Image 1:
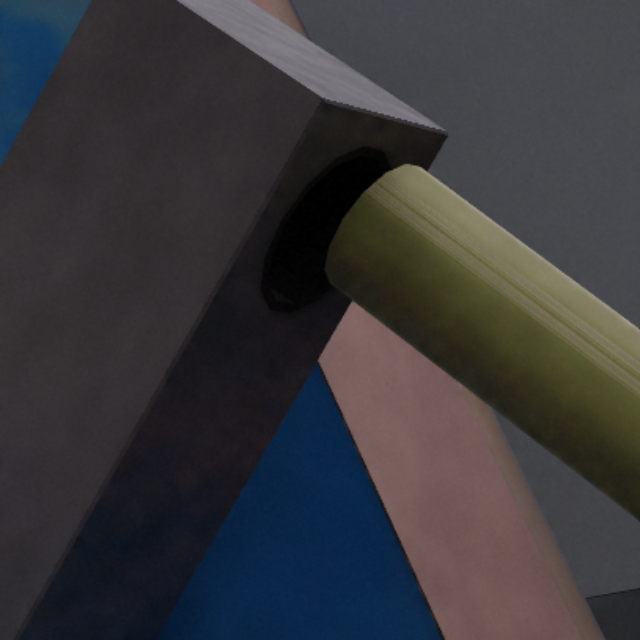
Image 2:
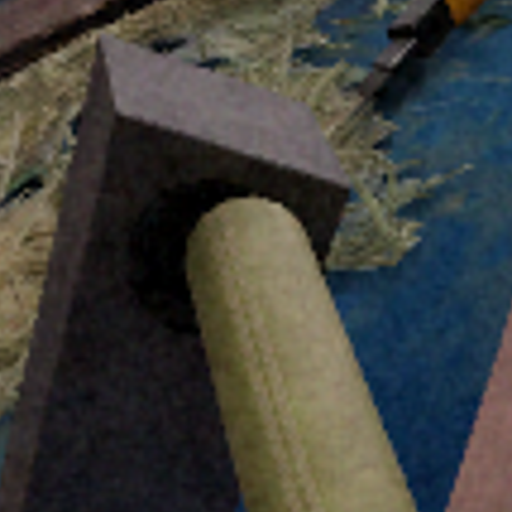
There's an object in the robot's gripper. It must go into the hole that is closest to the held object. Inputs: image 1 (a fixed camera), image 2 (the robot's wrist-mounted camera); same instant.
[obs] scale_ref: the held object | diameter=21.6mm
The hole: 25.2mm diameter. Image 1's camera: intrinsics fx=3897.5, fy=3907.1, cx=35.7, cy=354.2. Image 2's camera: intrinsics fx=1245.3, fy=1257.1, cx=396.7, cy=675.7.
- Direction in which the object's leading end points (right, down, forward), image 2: [-0.24, -0.70, 0.68]
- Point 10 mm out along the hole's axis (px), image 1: [377, 265]
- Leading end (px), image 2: [248, 258]
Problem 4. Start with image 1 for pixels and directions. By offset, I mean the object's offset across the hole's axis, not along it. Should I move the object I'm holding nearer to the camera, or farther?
I should move it nearer.
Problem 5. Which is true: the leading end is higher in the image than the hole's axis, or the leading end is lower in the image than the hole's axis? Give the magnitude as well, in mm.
Higher, 4.6 mm
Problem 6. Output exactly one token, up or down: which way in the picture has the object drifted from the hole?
up
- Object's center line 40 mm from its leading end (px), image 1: [580, 379]
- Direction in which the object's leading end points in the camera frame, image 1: [-0.69, -0.57, 0.45]
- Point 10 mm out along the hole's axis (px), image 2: [217, 287]
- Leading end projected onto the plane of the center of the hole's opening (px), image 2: [244, 249]
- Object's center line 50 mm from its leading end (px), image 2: [302, 426]
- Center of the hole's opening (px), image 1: [326, 230]
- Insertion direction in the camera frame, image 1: [-0.70, -0.52, 0.48]
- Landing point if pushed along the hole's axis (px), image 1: [355, 211]
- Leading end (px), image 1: [375, 225]
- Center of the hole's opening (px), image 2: [209, 261]
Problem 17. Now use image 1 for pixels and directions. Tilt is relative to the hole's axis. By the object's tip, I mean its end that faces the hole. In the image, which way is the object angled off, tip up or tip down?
Tip up
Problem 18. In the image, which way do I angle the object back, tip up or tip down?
Tip down
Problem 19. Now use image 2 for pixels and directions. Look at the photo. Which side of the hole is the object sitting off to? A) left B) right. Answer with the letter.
B
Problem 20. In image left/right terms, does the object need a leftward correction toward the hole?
Yes
